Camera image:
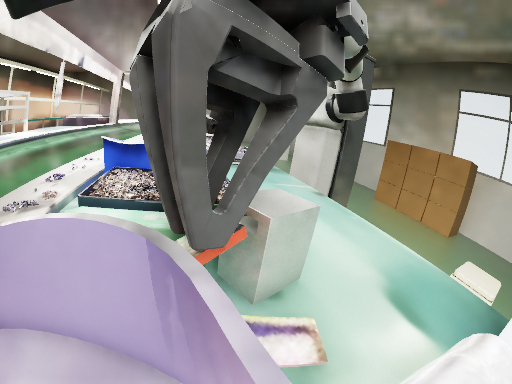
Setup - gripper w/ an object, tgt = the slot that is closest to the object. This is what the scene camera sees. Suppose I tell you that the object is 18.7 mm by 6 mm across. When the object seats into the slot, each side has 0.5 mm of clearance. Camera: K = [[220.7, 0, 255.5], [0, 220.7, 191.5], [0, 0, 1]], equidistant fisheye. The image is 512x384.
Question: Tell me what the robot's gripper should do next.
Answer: Tilt the object's rear end 16° toward the top of the picture and 9° nearer to the camera, pivoting on its leading end. Twist it 10° clockwise, as seen from its rear end. Move the object 1.6 mm toward the top of the picture and 2.9 mm nearer to the camera. Then guide it straight in.
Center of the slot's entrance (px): (242, 220)
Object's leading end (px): (234, 225)
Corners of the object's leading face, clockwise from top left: (221, 215), (245, 225), (248, 236), (224, 225)
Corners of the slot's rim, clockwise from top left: (230, 205), (258, 221), (256, 235), (229, 218)
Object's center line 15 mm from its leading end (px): (207, 241)
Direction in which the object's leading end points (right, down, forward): [0.72, -0.38, 0.58]
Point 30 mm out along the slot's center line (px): (183, 232)
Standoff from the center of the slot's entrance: 3.4 mm
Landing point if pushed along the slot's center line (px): (239, 224)
